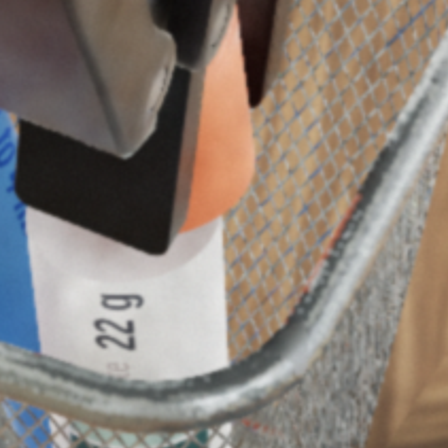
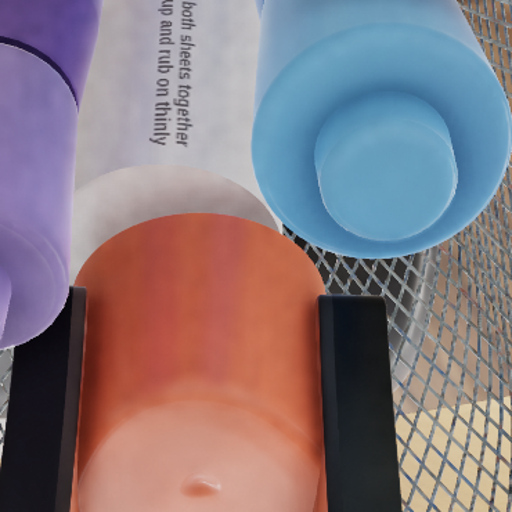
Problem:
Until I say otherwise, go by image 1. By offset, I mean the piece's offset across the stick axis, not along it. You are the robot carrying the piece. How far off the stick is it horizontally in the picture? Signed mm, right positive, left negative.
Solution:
+4.0 mm
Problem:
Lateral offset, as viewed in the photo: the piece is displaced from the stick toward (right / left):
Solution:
Right
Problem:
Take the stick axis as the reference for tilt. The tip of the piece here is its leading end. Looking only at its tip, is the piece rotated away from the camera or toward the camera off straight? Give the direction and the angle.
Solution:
Toward the camera, 2°
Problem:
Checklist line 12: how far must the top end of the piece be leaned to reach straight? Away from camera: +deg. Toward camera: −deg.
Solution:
-2°
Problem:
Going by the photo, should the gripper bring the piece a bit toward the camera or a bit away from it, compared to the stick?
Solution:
A bit toward the camera, 2.4 mm.
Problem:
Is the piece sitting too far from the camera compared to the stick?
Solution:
Yes
